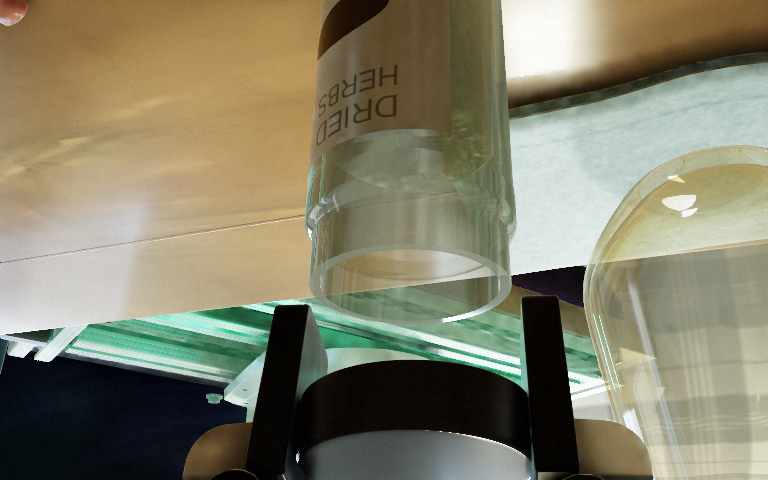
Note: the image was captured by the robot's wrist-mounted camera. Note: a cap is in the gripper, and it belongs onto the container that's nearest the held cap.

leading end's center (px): [415, 408]
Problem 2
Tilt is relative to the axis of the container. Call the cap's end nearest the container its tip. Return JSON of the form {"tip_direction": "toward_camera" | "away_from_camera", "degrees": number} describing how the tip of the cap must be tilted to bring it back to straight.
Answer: {"tip_direction": "toward_camera", "degrees": 8}
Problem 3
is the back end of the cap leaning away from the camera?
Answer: no
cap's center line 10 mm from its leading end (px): [415, 460]
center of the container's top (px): [409, 288]
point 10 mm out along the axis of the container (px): [409, 338]
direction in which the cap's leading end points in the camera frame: [0.03, -0.82, 0.57]
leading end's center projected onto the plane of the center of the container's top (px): [416, 310]
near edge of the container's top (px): [409, 243]
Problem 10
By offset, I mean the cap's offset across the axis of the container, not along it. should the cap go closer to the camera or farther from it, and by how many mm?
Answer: closer to the camera, 11 mm
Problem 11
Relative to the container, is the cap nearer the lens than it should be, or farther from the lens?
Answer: Farther
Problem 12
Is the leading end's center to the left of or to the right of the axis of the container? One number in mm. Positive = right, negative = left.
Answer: +1
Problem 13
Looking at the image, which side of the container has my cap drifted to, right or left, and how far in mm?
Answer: Right, 1 mm
